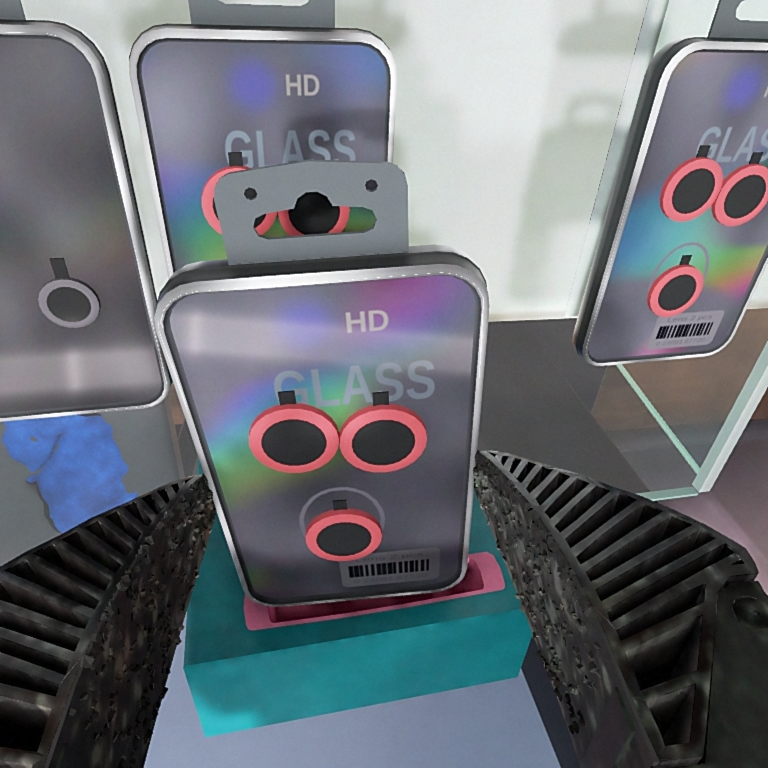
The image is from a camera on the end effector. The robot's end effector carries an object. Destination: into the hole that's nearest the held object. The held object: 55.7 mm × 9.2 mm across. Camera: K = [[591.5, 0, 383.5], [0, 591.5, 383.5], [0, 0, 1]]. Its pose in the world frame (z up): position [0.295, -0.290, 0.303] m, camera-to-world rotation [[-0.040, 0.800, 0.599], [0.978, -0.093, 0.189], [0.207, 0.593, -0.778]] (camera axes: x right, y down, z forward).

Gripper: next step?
Tilt the object's rear end 4° right and 2° away from the camera, pivoting on its leading end. Turn it 7° counterclockwise, as seen from its rear end. Shift the object 5 mm right and 1 mm away from the camera. Then push it straight in.

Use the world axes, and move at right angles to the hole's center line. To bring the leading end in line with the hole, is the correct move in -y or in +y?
+y

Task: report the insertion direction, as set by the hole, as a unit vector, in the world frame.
[1.00, 0.00, 0.00]

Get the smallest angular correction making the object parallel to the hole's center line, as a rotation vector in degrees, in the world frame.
[0, -1, -5]

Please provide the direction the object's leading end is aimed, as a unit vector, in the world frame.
[1.00, 0.08, -0.02]
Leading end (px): [357, 587]
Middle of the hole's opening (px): [377, 589]
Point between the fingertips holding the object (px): [341, 430]
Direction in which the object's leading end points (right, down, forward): [0.04, 0.78, 0.63]
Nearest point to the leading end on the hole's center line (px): [377, 583]
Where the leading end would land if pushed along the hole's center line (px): [357, 592]
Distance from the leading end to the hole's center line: 5 mm
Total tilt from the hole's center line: 5°
